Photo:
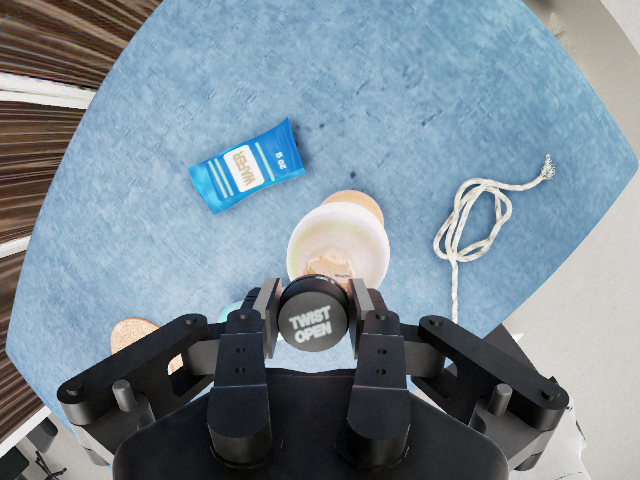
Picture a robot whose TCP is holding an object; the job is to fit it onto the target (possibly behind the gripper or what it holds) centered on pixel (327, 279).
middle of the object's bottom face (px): [314, 306]
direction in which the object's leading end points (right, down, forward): [0.00, -0.24, 0.97]
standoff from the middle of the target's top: 15.3 mm
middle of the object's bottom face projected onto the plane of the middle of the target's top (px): [318, 294]
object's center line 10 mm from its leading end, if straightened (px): [311, 315]

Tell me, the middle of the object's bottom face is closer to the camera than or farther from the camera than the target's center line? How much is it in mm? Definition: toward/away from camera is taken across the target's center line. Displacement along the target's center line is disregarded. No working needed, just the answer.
9.2 mm farther

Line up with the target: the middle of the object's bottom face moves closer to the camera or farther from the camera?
closer

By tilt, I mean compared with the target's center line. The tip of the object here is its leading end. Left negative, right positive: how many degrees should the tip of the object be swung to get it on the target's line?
7°

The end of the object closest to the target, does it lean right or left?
It leans left.
